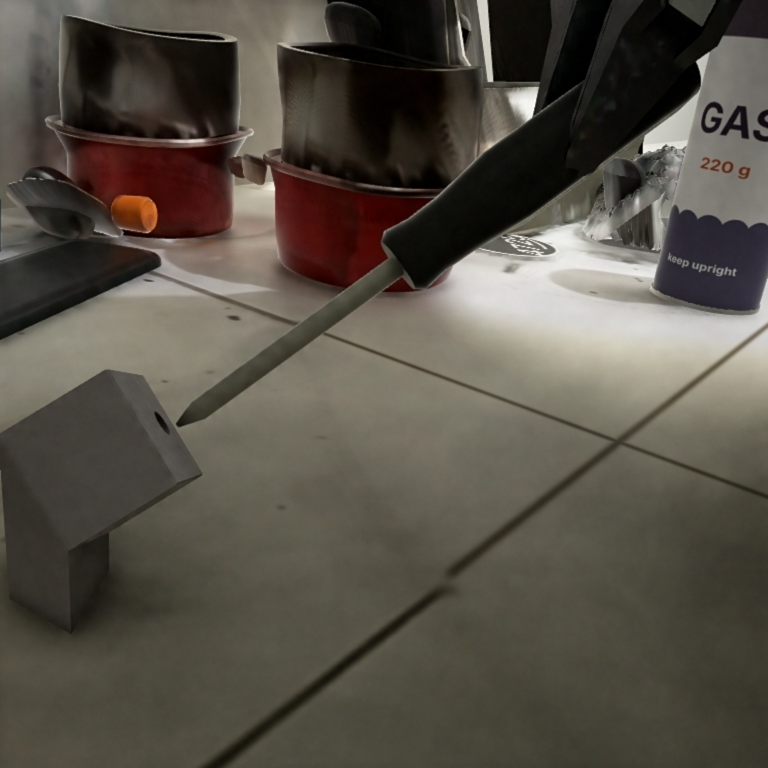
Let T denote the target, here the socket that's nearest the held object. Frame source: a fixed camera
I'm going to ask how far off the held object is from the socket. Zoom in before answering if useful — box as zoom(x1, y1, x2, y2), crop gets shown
zoom(130, 350, 310, 530)
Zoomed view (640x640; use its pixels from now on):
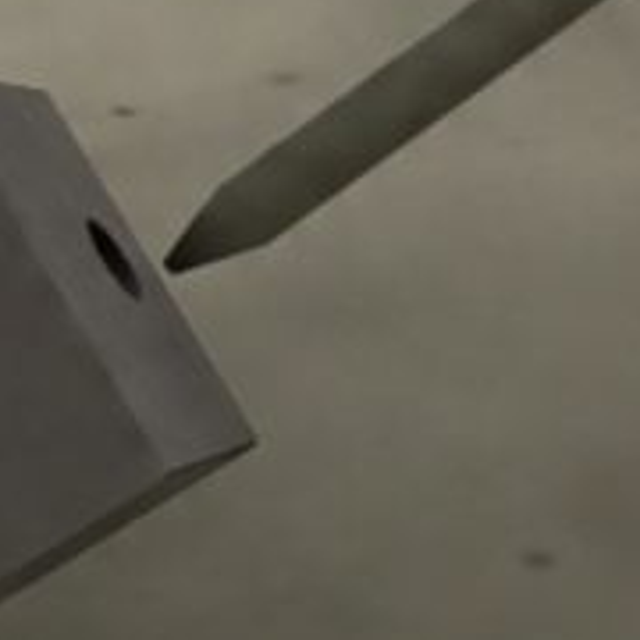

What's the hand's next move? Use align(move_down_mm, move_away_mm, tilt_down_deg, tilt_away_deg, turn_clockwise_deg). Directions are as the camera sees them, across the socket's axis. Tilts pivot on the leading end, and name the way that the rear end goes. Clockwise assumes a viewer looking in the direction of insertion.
align(-2.2, 2.1, 5, 1, 0)

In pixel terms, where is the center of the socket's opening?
(114, 259)

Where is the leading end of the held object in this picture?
(168, 268)

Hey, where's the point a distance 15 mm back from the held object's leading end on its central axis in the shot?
(360, 129)

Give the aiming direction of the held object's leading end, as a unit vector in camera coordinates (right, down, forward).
[-0.81, 0.59, -0.01]

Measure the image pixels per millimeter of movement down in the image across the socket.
15.7

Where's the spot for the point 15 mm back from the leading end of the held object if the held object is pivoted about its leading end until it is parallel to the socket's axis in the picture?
(371, 144)

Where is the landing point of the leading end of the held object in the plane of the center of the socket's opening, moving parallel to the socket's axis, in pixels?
(127, 293)
